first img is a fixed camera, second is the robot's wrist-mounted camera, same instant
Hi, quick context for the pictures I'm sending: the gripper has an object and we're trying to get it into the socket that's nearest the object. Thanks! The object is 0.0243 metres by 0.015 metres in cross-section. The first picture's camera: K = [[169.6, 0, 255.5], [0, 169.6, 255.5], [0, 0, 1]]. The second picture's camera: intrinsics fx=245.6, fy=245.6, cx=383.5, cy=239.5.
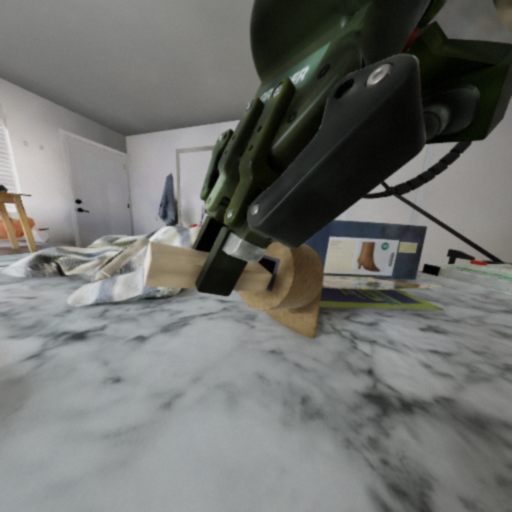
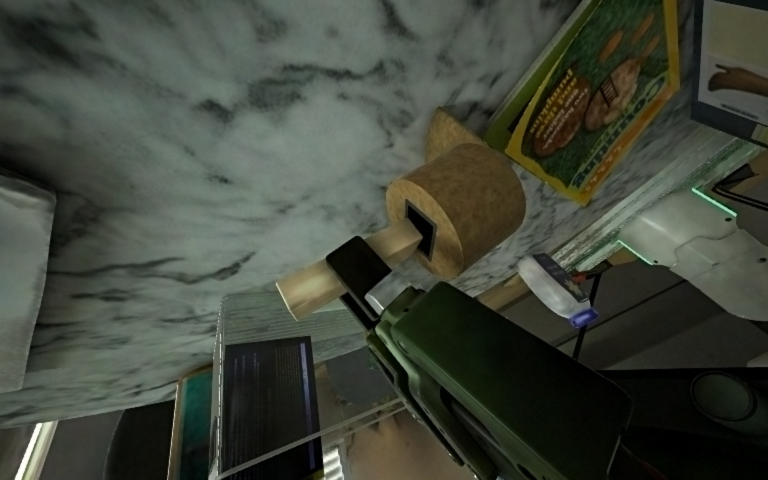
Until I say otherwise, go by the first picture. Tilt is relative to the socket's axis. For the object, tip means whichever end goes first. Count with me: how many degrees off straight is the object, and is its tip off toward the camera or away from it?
7.4 degrees, toward the camera.
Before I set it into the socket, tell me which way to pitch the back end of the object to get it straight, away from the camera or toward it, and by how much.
Toward the camera by 7.4°
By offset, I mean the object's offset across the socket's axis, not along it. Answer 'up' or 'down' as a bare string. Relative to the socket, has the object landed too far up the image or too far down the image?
down
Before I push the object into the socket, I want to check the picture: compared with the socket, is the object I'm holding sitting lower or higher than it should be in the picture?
lower
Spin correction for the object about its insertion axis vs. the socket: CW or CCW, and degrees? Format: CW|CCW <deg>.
CCW 13.3
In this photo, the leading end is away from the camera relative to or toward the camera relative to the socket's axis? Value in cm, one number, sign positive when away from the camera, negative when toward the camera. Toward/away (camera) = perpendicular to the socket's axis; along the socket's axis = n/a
-0.53
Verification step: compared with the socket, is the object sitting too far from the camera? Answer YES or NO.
NO
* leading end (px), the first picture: [260, 275]
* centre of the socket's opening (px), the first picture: [259, 269]
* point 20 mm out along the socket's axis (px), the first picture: [241, 266]
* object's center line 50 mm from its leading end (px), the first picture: [197, 268]
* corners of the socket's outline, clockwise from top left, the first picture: [251, 253], [276, 261], [269, 287], [245, 276]
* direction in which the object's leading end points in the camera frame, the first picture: [0.79, 0.16, 0.59]
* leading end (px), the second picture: [410, 237]
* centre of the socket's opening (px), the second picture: [418, 232]
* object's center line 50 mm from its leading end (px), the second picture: [336, 276]
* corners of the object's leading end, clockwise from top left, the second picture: [408, 216], [423, 237], [412, 255], [398, 237]
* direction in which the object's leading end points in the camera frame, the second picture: [0.82, -0.42, 0.39]
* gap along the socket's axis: 0.33 cm
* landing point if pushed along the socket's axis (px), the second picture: [414, 234]
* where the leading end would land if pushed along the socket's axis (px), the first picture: [263, 275]
